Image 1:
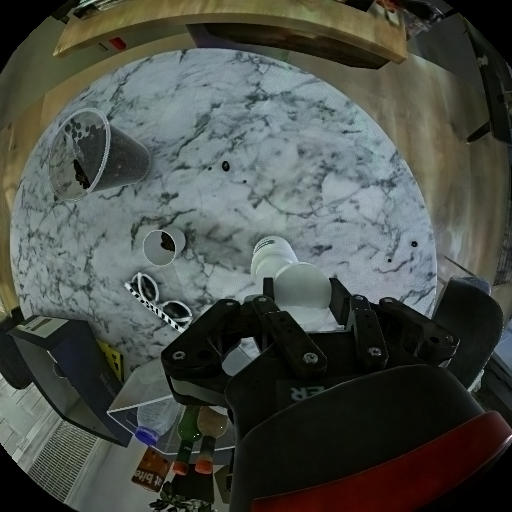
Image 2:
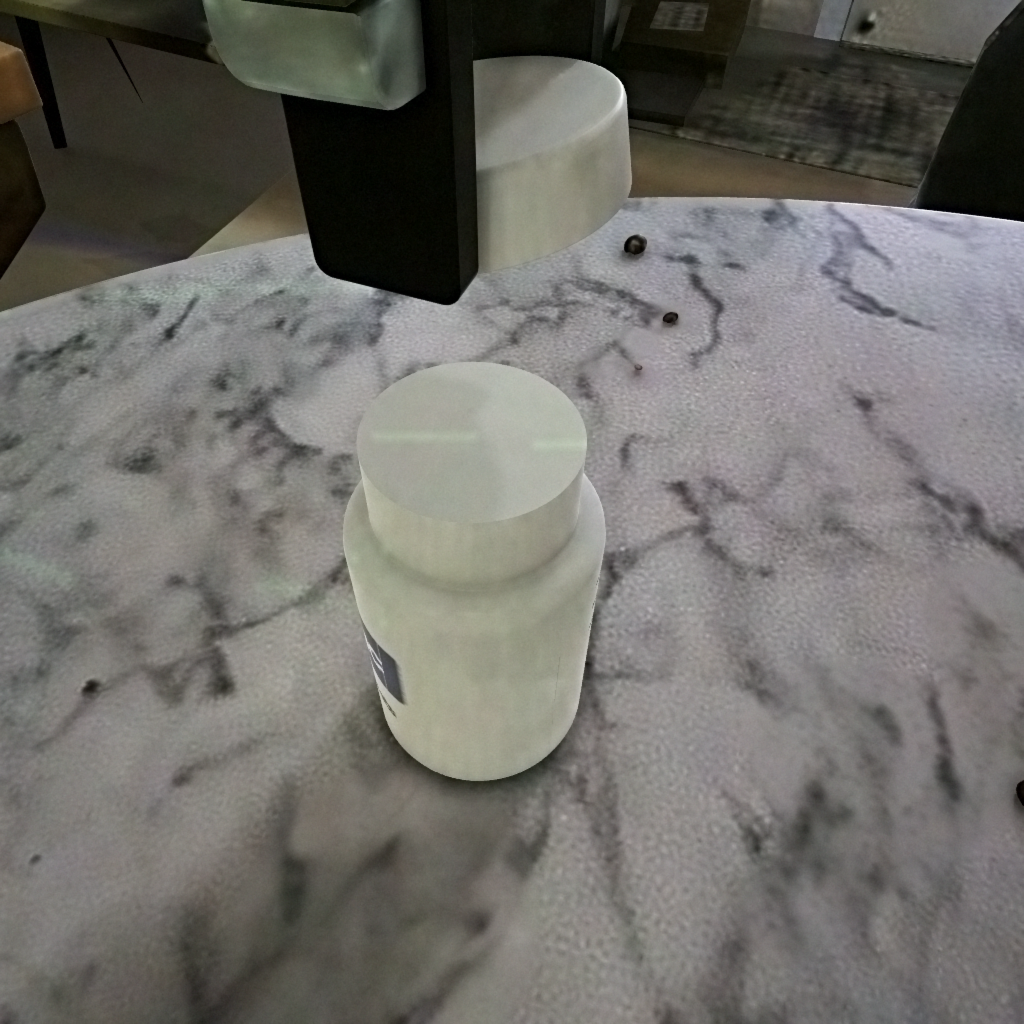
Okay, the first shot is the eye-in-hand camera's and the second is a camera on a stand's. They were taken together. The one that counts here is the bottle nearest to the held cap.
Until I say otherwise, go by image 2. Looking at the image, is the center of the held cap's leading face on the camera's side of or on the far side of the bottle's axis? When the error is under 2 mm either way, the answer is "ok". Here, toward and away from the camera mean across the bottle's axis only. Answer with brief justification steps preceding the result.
Image 2: leading end at x=480, y=201, bottle at x=472, y=434
Image 1: leading end at x=299, y=290, bottle at x=276, y=280
Let g be the gap along the axis, d the offset away from image 2's camera, and s the offset to the right in image 2
s ≈ 2.1 mm
In image 2 it looks 36.2 mm out along the axis: 0.72 g + 0.69 d - 0.01 s = 36.2
In image 1 it looks 16.2 mm across the axis (right is positive): 0.98 d + 0.22 s = 16.2
Solving: g = 34.9 mm, d = 16.1 mm
=> Far side
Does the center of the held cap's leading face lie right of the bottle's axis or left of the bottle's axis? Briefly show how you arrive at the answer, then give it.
Leading end at x=480, y=201, bottle at x=472, y=434
Gap along the axis ≈ 34.7 mm
Pushed straight on, it lands at x=483, y=375
Its miss has a component of 11.5 px right
Scale that way ≈ 5.47 px/mm
Offset = 11.5 / 5.47 = 2.1 mm
=> Right
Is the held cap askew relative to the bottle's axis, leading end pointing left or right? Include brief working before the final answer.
Leading end at x=480, y=201
10 mm back along its center line: x=468, y=135
If it were straight, that would be at x=479, y=136
The difference has a component of 11.1 px left
At about 6.81 px/mm, that's 11.1 / 6.81 = 1.6 mm
Its back end leans asin(1.6 / 10) = 9° that way, so its leading end points right
=> Right
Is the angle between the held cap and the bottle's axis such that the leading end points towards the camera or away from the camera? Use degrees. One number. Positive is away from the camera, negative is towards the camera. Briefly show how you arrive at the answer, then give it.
If it were straight, the held cap would be seen about 62° from end-on
It's seen about 67° from end-on
Its back end leans 67 - 62 = 5° away from the camera, so its leading end points towards the camera
=> -5
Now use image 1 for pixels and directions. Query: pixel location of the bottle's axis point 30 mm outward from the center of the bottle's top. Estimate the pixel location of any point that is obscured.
x=279, y=293
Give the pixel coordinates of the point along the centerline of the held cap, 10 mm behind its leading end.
x=301, y=294
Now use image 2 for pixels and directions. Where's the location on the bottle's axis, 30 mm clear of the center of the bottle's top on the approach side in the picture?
x=468, y=286
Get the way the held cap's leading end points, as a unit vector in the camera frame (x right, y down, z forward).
[0.15, 0.69, 0.71]
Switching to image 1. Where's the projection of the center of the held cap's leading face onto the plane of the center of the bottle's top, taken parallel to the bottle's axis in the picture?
x=293, y=275
